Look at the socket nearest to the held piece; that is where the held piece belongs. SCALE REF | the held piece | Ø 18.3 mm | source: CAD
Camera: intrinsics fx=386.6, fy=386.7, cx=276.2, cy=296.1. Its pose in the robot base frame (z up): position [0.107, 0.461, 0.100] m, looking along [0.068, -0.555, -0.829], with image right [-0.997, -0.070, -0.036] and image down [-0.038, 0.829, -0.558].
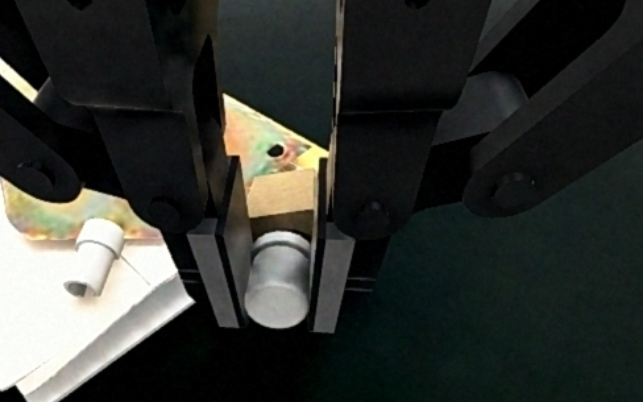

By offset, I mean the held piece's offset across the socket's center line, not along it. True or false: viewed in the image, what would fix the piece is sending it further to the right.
True
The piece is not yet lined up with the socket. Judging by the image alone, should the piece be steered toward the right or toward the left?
Toward the right
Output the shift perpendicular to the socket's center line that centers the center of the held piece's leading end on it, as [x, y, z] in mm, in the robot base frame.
[-1.4, 0.8, -3.0]
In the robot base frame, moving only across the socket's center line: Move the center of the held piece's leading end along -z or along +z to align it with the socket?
-z
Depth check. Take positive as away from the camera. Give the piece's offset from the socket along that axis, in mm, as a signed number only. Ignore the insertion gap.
-3.0
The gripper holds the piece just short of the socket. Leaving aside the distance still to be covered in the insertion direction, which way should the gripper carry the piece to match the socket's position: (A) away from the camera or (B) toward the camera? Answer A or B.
A
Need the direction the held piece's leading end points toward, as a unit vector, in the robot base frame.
[-0.01, -0.97, -0.25]
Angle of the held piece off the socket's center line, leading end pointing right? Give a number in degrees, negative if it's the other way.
0
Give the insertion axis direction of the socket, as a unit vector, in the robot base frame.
[0.00, -0.96, -0.27]
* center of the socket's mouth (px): (288, 263)
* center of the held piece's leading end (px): (282, 259)
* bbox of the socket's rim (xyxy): [249, 229, 327, 293]
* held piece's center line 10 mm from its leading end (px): (279, 283)
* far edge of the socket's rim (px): (284, 293)
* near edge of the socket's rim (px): (291, 229)
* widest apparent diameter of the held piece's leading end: 68 px
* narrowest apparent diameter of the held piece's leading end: 55 px
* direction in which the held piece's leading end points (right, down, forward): [0.09, -0.66, 0.75]
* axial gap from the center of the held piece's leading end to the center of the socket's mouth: 2.9 mm
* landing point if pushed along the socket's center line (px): (283, 253)
